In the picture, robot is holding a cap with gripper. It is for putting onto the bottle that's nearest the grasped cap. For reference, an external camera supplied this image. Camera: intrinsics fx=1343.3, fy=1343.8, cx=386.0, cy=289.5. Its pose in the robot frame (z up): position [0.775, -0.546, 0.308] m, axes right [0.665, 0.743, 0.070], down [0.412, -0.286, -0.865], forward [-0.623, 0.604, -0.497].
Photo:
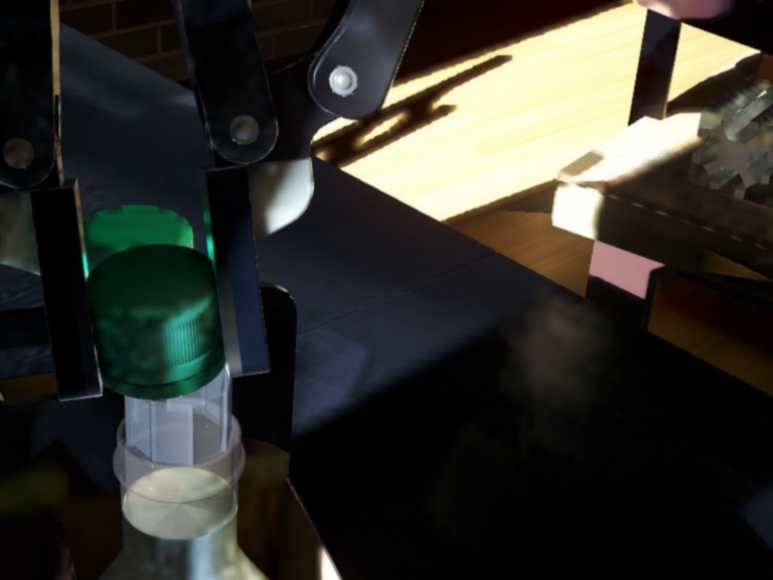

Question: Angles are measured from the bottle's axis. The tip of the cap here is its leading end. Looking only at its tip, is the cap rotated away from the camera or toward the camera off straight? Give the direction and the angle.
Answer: Away from the camera, 7°
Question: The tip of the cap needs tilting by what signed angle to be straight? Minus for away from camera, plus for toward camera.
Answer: +7°
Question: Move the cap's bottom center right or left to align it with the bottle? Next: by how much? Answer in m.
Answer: 0.003 m right
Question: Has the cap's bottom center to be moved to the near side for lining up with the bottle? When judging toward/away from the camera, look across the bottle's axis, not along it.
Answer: no
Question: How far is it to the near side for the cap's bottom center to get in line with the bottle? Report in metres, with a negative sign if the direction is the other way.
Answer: -0.001
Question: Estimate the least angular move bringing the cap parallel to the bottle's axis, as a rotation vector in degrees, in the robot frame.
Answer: [-8, -3, 0]
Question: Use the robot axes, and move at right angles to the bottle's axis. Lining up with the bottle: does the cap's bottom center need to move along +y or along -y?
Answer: +y
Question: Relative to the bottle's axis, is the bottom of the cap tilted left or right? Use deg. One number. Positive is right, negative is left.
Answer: 5
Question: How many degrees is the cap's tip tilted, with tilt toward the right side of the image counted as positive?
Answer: 5°
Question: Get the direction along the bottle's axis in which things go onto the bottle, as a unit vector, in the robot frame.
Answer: [0.00, 0.00, -1.00]
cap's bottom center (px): (161, 355)
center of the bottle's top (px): (178, 377)
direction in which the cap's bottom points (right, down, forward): [0.00, 0.80, 0.61]
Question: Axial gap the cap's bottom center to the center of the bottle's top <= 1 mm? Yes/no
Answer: no
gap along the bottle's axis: 0.006 m
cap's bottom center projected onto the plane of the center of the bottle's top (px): (162, 380)
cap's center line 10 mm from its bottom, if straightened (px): (161, 310)
